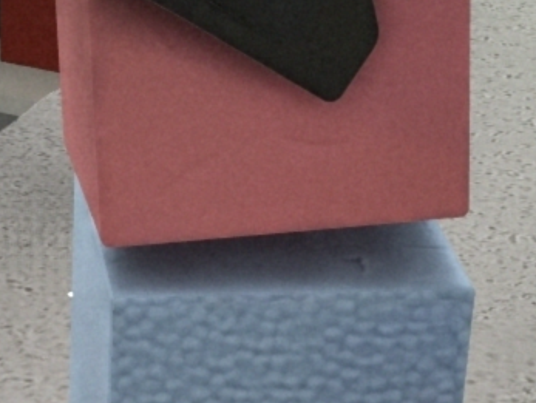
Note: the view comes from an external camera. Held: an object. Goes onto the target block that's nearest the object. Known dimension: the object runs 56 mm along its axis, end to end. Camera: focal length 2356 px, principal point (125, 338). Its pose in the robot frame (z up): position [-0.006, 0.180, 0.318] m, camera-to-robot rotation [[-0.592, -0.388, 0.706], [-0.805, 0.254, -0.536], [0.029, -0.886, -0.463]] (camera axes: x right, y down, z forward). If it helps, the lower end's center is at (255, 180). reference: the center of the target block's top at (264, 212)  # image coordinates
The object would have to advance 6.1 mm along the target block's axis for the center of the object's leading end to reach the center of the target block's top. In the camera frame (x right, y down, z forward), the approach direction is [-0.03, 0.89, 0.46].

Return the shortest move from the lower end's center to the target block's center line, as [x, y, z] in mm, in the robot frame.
[-0.1, -2.3, 0.0]
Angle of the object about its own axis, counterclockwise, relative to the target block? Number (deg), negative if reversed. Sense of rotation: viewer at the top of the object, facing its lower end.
0.8
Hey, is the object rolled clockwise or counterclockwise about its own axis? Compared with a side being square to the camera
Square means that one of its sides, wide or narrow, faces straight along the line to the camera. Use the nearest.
Counterclockwise
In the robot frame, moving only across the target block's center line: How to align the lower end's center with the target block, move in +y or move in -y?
-y
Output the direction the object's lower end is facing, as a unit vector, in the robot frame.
[-0.13, 0.00, -0.99]
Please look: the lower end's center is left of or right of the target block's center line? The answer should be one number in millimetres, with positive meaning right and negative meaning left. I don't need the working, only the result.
-1.8
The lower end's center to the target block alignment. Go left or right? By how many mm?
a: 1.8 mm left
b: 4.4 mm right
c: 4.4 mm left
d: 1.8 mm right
d
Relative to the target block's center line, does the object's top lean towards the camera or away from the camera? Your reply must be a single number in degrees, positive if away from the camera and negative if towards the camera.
5.9
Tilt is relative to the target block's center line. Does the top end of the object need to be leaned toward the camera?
Yes
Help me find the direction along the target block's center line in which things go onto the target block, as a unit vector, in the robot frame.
[0.00, 0.00, -1.00]
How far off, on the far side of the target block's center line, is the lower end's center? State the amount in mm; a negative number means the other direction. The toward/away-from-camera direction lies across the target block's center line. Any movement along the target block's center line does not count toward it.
-1.4
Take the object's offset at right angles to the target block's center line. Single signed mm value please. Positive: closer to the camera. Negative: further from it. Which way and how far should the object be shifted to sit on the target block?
-1.4
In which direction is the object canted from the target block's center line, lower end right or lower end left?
Right
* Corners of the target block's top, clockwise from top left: (73, 146), (397, 140), (478, 287), (110, 296)
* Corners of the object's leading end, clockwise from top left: (63, 146), (386, 119), (471, 218), (102, 251)
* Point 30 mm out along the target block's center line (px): (275, 34)
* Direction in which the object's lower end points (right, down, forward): [0.05, 0.93, 0.36]
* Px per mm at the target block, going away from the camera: 2.6
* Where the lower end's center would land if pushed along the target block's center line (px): (252, 215)
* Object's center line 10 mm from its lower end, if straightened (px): (258, 121)
